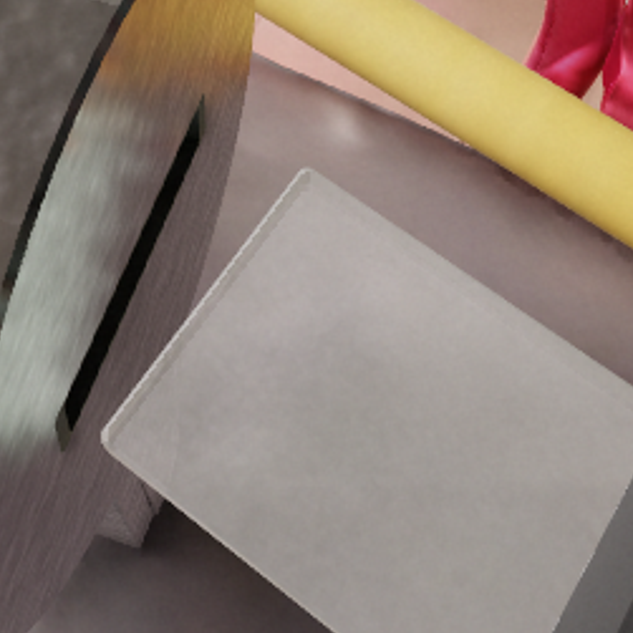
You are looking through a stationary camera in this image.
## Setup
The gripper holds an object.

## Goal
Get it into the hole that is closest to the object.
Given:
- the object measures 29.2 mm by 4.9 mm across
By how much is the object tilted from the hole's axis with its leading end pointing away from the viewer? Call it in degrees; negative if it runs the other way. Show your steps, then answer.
If it were straight, the object would be seen about 80° from end-on
It's seen about 78° from end-on
Its rear end leans 80 - 78 = 2° toward the viewer, so its leading end points away from the viewer
So: 2
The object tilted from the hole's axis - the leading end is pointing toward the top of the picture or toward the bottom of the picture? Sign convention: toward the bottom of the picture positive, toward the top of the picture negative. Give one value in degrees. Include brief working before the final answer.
Leading end at (207, 300)
30 mm back along its center line: (501, 516)
If it were straight, that would be at (545, 406)
The difference has a component of 117.9 px toward the bottom of the picture
At about 12.82 px/mm, that's 117.9 / 12.82 = 9.2 mm
Its rear end leans asin(9.2 / 30) = 18° that way, so its leading end points toward the top of the picture
So: -18
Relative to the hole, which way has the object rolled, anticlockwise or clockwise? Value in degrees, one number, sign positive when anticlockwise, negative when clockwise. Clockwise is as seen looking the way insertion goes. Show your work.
Across its leading end, its midline runs from (99, 443) to (304, 171)
Matched to the hole, that would run from (97, 433) to (302, 184)
So it's rolled about 11° anticlockwise
So: 11
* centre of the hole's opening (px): (138, 259)
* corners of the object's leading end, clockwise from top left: (305, 162), (304, 181), (103, 448), (95, 437)
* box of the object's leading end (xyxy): [95, 162, 305, 448]
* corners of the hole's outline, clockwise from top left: (198, 106), (199, 142), (70, 434), (63, 404)
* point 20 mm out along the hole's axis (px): (354, 326)
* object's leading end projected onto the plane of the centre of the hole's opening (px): (131, 276)
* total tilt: 18 degrees
